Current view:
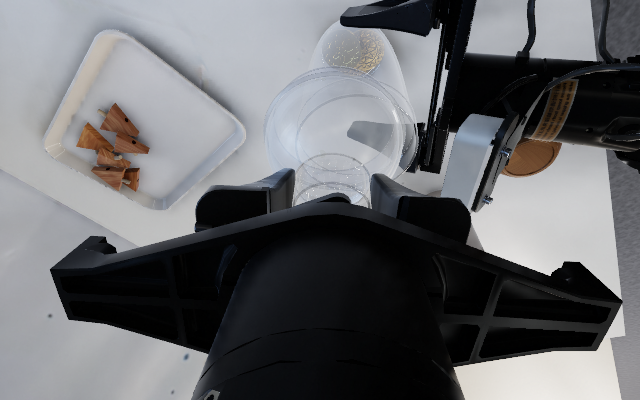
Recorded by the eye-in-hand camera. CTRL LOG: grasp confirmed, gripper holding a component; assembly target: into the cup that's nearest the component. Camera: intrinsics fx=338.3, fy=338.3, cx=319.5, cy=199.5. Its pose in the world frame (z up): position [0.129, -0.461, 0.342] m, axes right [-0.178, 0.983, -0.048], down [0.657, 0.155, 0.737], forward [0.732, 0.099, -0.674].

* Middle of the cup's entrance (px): [355, 149]
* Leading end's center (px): [334, 125]
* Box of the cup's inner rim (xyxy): [297, 96, 416, 190]
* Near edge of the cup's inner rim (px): [356, 96]
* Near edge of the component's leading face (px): [332, 65]
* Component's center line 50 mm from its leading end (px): [332, 177]
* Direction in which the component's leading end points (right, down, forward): [0.05, -0.72, 0.69]
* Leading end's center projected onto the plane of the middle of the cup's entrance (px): [334, 123]
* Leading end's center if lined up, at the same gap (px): [355, 151]
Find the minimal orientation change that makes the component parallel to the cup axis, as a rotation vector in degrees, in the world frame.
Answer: [0, 1, 0]
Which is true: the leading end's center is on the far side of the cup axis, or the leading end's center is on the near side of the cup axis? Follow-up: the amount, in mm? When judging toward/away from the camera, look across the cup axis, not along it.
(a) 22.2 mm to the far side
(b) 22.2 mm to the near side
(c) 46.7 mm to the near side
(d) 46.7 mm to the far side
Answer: b
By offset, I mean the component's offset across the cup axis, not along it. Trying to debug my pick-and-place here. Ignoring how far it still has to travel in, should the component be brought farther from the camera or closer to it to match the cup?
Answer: Farther
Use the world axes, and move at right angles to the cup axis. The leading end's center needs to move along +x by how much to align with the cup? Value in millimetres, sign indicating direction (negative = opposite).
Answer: 18.2
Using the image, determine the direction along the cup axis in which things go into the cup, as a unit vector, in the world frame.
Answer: [0.00, 0.00, -1.00]
